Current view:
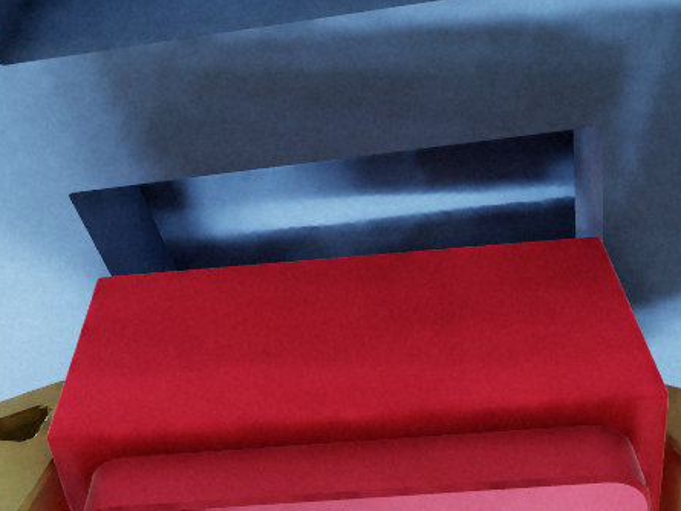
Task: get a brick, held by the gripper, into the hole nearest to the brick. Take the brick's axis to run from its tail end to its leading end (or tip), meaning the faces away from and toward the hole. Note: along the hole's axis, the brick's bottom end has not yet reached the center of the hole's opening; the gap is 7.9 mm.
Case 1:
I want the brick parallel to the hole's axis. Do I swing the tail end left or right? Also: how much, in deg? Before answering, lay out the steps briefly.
Leading end at [358, 379]
10 mm back along its center line: [362, 460]
If it were straight, that would be at [361, 475]
The difference has a component of 2.1 px right
At about 10.77 px/mm, that's 2.1 / 10.77 = 0.2 mm
Its tail end leans asin(0.2 / 10) = 1° that way, so its leading end points left
Final answer: Left, 1°

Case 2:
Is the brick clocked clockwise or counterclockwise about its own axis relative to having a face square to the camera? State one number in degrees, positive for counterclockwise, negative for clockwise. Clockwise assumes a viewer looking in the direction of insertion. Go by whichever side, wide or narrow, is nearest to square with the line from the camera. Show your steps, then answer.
Across its leading end, its midline runs from [129, 396] to [596, 361]
Square to the camera, that would run from [127, 387] to [595, 370]
So it's rolled about 3° counterclockwise
Final answer: 3

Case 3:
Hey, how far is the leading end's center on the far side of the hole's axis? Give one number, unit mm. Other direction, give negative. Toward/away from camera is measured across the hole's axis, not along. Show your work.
Leading end at [358, 379], hole at [354, 275]
Gap along the axis ≈ 7.9 mm
Pushed straight in, it lands at [357, 313]
Its miss has a component of 38.6 px farther from the camera
Scale that way ≈ 5.76 px/mm
Offset = 38.6 / 5.76 = 6.7 mm
Final answer: 6.7

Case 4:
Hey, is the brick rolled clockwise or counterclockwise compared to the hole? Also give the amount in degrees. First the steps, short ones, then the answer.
Across its leading end, its midline runs from [129, 396] to [596, 361]
Matched to the hole, that would run from [133, 409] to [595, 347]
So it's rolled about 5° clockwise
Final answer: Clockwise, 5°

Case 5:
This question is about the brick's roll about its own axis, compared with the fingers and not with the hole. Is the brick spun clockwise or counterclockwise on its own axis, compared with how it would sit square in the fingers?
Counterclockwise

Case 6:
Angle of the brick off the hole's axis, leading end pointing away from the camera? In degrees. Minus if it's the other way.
13

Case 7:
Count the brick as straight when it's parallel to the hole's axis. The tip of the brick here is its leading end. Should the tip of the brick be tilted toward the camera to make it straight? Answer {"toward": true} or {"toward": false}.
{"toward": true}

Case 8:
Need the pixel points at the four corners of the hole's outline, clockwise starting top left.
[67, 193], [603, 125], [602, 345], [169, 385]

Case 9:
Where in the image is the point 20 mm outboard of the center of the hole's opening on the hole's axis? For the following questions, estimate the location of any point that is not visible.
[358, 460]

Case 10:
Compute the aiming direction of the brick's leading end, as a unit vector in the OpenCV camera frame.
[0.02, -0.46, 0.89]
